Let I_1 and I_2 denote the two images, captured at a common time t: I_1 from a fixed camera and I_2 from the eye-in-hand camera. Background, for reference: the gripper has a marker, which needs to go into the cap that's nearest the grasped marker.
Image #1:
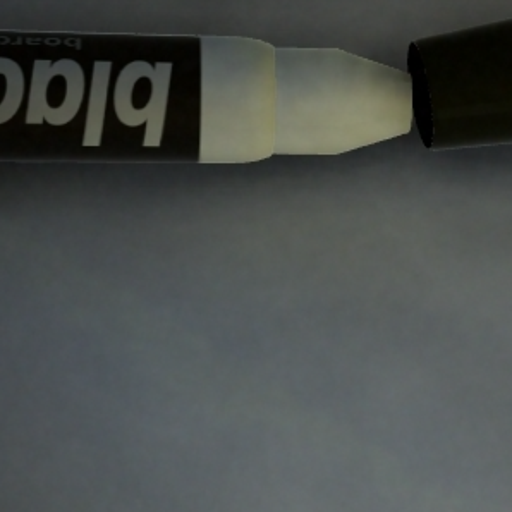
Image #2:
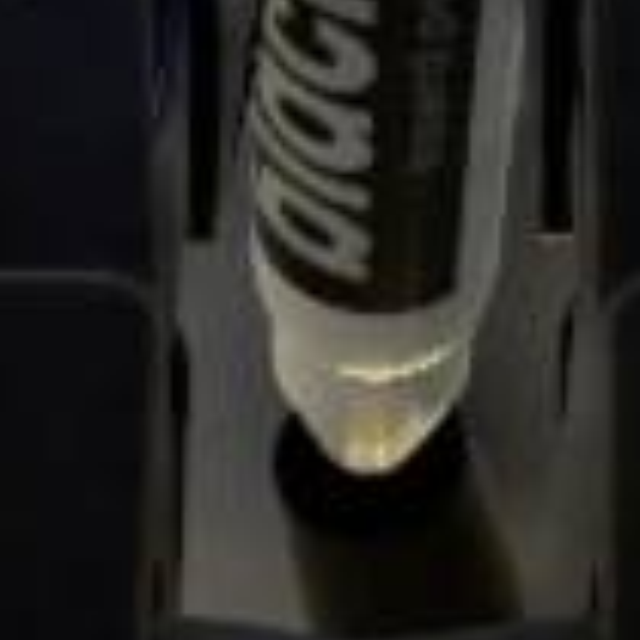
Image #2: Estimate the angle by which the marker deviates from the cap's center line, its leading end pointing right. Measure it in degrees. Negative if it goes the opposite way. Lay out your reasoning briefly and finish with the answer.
Leading end at (368, 423)
30 mm back along its center line: (377, 191)
If it were straight, that would be at (296, 178)
The difference has a component of 74.0 px right
At about 14.71 px/mm, that's 74.0 / 14.71 = 5.0 mm
Its rear end leans asin(5.0 / 30) = 10° that way, so its leading end points left
=> -10

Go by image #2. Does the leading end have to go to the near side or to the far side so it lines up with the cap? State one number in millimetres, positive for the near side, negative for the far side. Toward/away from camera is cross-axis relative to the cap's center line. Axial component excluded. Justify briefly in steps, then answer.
Image #2: leading end at (368, 423), cap at (369, 453)
Image #1: leading end at (409, 103), cap at (421, 95)
Let g be the gap along the axis, d the offset away from image #2's camera, and s the offset to the right in image #2
s ≈ 0.6 mm
In image #2 it looks 2.1 mm out along the axis: 0.55 g + 0.84 d = 2.1
In image #1 it looks 1.9 mm out along the axis: 0.98 g + 0.11 d + 0.14 s = 1.9
Solving: g = 1.7 mm, d = 1.4 mm
=> 1.4

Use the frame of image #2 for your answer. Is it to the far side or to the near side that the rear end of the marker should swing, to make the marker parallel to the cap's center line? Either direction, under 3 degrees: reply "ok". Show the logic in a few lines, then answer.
Leading end at (368, 423)
30 mm back along its center line: (377, 191)
If it were straight, that would be at (296, 178)
The difference has a component of 31.6 px to the near side
At about 11.73 px/mm, that's 31.6 / 11.73 = 2.7 mm
Its rear end leans asin(2.7 / 30) = 5° that way, so its leading end points to the far side
=> far side

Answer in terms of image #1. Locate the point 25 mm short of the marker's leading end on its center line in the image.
(225, 99)

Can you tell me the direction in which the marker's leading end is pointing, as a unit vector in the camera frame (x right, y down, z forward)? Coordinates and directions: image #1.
[0.99, 0.01, 0.14]

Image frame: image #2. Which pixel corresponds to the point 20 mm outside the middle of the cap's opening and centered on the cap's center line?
(323, 298)

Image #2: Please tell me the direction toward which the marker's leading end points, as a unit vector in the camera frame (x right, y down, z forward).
[-0.01, 0.72, 0.70]

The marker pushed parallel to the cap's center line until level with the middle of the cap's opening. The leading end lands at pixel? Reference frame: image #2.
(372, 435)

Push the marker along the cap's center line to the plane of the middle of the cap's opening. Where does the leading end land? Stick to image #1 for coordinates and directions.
(421, 101)

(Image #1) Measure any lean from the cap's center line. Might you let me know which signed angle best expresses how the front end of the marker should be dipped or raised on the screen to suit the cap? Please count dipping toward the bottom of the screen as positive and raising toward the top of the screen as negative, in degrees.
-10°
